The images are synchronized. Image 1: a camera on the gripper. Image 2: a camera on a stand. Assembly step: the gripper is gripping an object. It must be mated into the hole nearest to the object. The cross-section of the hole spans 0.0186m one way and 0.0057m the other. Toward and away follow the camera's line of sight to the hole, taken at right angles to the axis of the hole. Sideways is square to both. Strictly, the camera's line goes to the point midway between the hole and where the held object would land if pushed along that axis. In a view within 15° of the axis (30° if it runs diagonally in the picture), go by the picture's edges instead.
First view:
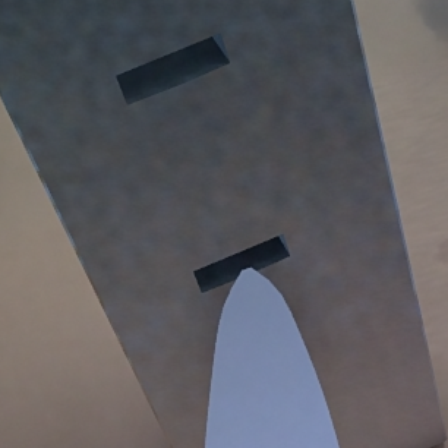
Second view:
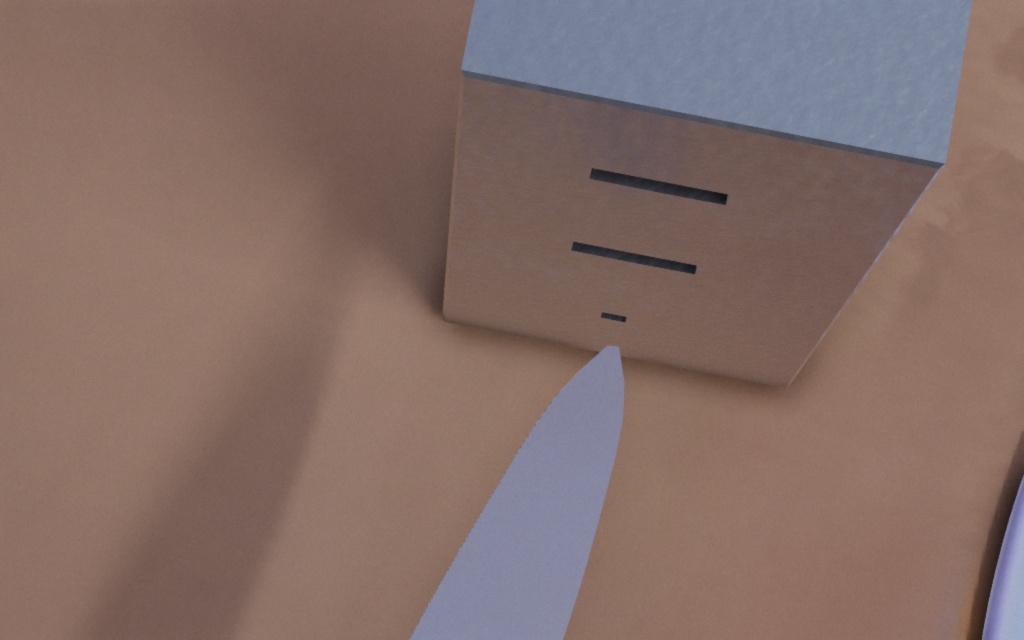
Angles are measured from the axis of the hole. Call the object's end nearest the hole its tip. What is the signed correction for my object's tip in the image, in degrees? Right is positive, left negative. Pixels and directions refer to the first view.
-12°
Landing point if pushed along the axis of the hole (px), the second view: (634, 241)
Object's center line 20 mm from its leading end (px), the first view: (257, 340)
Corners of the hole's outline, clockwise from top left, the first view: (193, 271), (283, 233), (290, 256), (202, 294)
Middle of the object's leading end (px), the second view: (614, 345)
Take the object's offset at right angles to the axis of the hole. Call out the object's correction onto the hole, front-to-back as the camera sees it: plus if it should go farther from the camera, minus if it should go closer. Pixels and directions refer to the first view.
+10 mm
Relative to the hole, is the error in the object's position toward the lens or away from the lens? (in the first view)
Toward the lens
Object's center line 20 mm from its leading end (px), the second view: (561, 472)
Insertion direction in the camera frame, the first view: [-0.31, -0.65, 0.69]
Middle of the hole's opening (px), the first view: (242, 264)
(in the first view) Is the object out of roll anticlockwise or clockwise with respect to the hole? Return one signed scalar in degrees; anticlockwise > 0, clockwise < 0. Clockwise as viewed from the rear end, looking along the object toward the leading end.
-9
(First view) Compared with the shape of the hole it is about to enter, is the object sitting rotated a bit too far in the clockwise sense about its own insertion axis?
Yes
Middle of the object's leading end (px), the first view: (247, 270)
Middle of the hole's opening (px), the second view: (634, 258)
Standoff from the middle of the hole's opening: 0.016 m
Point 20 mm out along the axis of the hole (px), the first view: (274, 324)
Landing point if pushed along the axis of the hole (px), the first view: (223, 224)
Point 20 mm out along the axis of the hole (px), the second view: (609, 389)
